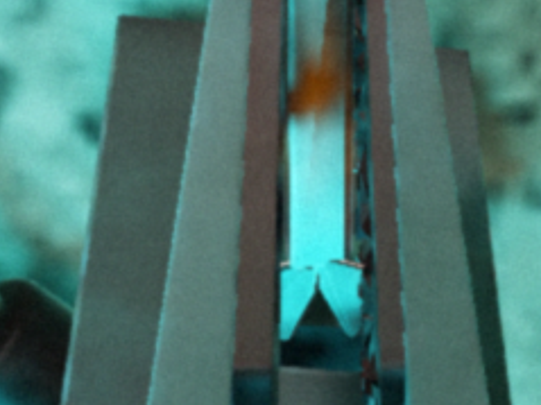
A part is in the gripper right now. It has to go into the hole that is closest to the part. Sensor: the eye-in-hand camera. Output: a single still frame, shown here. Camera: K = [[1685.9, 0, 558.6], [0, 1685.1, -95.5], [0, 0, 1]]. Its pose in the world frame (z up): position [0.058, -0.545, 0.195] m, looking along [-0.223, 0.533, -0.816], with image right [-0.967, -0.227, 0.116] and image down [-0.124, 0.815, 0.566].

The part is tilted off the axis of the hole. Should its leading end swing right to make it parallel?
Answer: no
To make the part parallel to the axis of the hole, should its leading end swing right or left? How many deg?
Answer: left, 9°
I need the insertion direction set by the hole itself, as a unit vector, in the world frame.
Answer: [0.00, 1.00, 0.00]
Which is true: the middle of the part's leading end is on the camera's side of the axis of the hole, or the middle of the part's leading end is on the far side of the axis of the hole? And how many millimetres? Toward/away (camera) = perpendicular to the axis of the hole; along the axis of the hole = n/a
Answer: far side, 1 mm
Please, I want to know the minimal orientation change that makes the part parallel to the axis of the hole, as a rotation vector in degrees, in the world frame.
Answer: [-2, 0, -9]
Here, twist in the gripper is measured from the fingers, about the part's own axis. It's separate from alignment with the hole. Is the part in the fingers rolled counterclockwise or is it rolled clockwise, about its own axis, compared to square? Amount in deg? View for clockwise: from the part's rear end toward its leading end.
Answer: counterclockwise, 1°
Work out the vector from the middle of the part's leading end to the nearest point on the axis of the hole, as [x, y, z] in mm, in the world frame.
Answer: [-3.1, 0.0, 1.6]
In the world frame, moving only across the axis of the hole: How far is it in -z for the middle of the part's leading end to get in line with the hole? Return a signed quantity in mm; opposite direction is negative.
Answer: -2
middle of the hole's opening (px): [342, 348]
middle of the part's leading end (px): [317, 326]
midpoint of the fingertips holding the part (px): [318, 23]
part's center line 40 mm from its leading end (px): [317, 55]
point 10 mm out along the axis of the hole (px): [356, 289]
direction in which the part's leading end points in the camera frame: [-0.08, 0.84, 0.54]
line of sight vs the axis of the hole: 42°
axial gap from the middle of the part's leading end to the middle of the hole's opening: 2 mm
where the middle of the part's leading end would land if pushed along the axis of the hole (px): [315, 336]
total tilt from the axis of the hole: 9°
